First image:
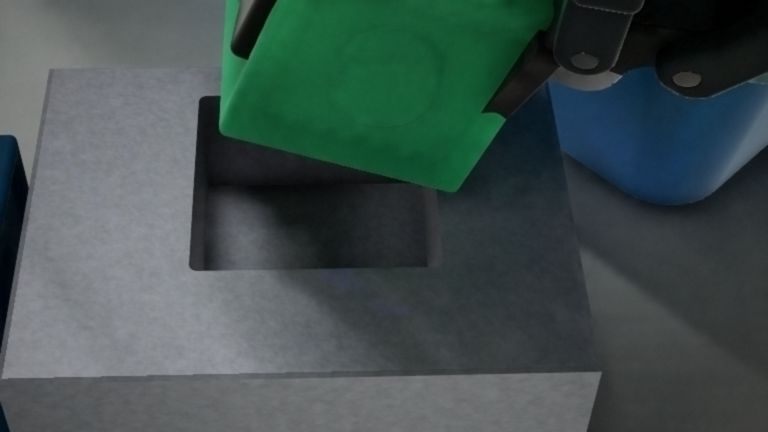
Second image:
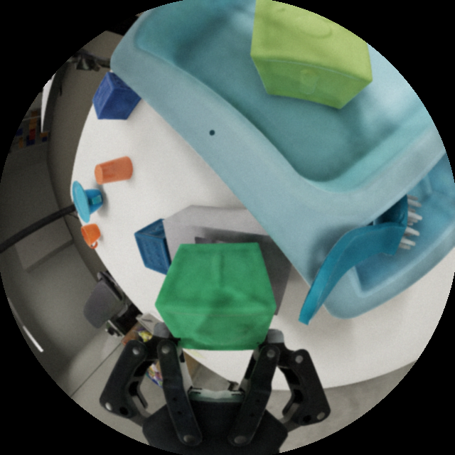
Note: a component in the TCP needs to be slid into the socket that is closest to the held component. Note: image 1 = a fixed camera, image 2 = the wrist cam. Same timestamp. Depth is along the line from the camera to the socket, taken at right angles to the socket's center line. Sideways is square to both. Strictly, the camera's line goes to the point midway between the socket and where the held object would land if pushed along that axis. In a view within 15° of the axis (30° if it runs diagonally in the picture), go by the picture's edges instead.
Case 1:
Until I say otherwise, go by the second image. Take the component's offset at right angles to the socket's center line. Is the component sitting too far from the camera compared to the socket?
No
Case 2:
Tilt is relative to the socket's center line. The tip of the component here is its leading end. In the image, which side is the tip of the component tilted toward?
Left
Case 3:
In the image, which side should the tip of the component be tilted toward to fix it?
Right
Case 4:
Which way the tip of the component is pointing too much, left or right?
It points too much to the left.
